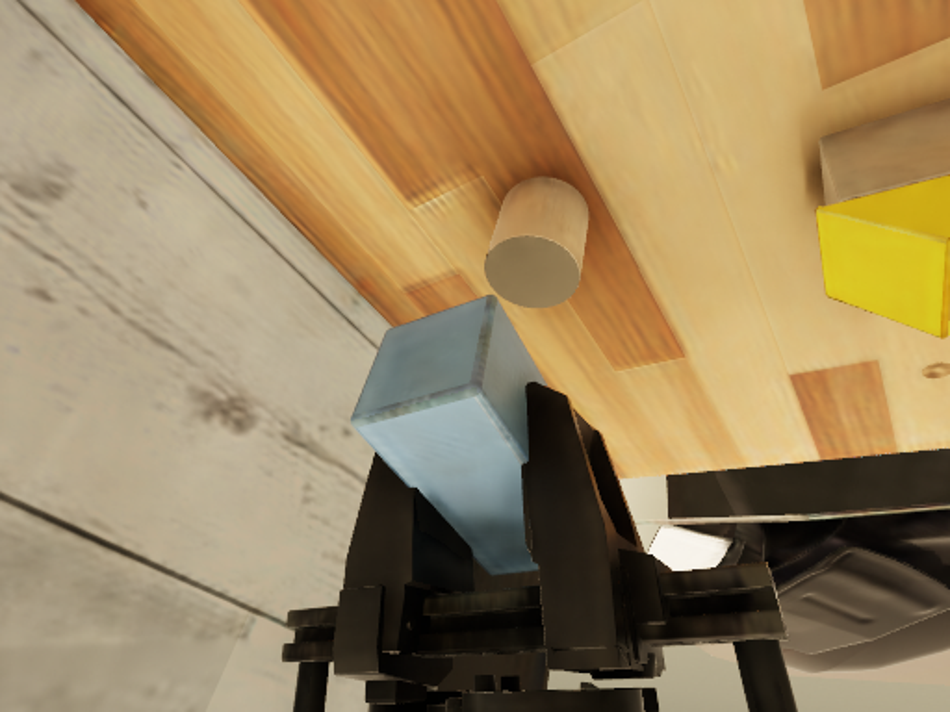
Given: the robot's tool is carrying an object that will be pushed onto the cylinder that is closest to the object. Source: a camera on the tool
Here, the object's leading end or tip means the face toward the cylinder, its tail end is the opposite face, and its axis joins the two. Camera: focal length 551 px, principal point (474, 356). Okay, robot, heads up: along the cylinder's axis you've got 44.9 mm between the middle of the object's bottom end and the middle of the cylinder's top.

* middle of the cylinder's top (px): (531, 274)
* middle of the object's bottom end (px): (498, 401)
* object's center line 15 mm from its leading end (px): (491, 449)
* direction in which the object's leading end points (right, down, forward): [0.14, -0.66, 0.74]
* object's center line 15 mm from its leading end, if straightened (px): (486, 454)
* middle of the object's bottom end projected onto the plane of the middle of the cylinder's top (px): (527, 278)

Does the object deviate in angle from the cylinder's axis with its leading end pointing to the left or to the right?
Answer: left

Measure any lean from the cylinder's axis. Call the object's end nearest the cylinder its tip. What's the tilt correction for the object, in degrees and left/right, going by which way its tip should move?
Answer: 3° right

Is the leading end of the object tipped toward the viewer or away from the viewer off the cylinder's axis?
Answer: away

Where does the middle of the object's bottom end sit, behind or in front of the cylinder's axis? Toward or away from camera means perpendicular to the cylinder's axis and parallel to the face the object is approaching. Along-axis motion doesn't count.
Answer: behind
